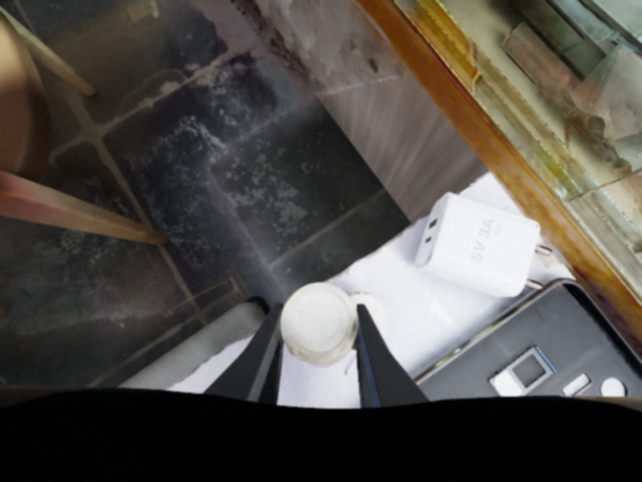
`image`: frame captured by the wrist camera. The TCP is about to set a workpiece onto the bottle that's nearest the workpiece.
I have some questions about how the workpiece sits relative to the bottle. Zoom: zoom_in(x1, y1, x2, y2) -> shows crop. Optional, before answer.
zoom_in(220, 240, 440, 460)
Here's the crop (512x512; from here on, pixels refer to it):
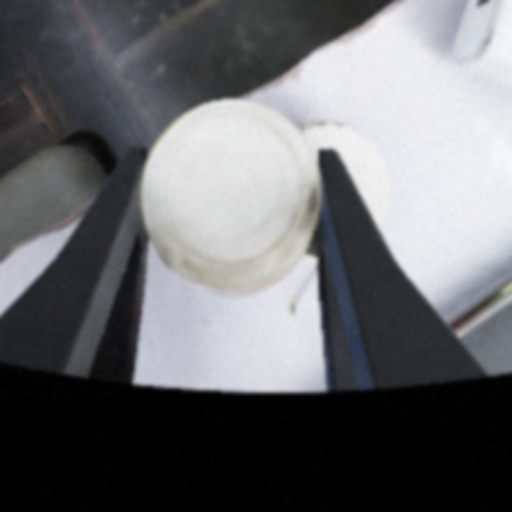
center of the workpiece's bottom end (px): [232, 204]
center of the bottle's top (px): [328, 190]
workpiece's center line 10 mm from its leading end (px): [230, 192]
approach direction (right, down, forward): [0.02, 0.18, 0.98]
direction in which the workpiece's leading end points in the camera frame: [0.03, 0.43, 0.90]

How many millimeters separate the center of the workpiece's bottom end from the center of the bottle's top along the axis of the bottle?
Can't tell exactly when looking along the axis: about 0 to 7 mm. A side view would settle it.
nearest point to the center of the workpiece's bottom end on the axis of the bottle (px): [330, 192]
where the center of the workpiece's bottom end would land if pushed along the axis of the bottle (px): [233, 201]

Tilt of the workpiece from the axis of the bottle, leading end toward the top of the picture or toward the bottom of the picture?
down

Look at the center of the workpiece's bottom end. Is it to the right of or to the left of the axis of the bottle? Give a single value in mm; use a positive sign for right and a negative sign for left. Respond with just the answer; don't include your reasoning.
-18.2

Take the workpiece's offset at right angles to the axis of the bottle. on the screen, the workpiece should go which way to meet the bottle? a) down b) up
b

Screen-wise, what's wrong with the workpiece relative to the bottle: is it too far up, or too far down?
It's too far down on the screen.
